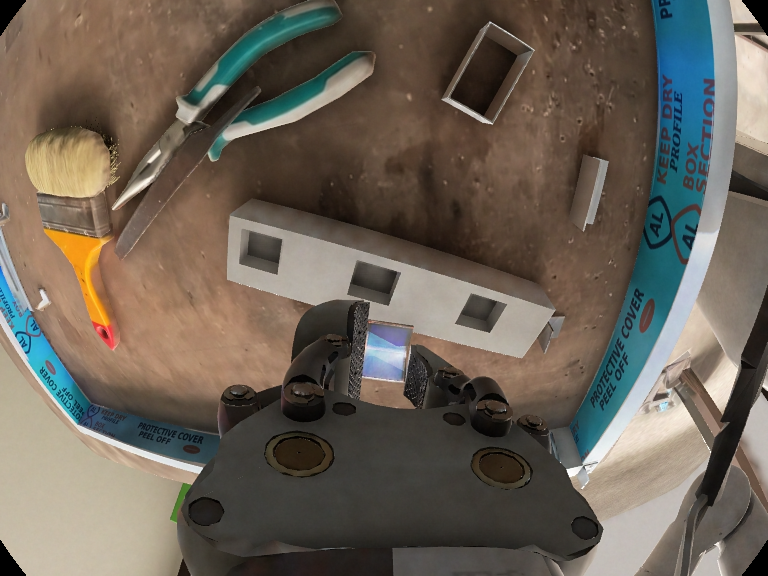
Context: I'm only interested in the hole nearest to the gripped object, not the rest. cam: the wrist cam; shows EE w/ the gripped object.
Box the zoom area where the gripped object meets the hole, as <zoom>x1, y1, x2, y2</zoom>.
<zoom>270, 240, 440, 410</zoom>
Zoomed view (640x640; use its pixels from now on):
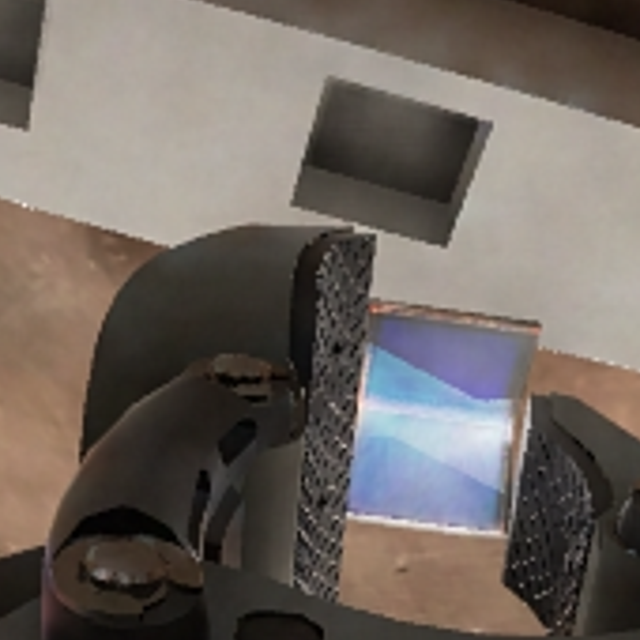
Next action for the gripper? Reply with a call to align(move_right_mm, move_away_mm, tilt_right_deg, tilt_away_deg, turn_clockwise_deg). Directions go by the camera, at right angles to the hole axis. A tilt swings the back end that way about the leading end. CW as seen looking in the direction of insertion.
align(-10.0, -11.8, 0, -4, 8)
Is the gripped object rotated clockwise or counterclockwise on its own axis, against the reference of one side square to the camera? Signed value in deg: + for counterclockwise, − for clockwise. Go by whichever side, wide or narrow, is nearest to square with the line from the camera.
-6
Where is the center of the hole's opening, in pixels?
[388, 165]
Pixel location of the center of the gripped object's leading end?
[444, 366]
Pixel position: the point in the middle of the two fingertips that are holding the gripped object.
[431, 430]
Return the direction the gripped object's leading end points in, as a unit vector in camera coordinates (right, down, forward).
[0.06, -0.58, 0.81]
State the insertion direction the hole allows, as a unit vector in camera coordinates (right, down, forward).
[0.05, -0.53, 0.85]
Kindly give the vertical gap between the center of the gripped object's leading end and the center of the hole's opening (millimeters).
28 mm
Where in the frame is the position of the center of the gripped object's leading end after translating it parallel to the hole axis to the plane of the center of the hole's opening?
[451, 240]
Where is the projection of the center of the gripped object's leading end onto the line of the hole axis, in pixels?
[371, 284]
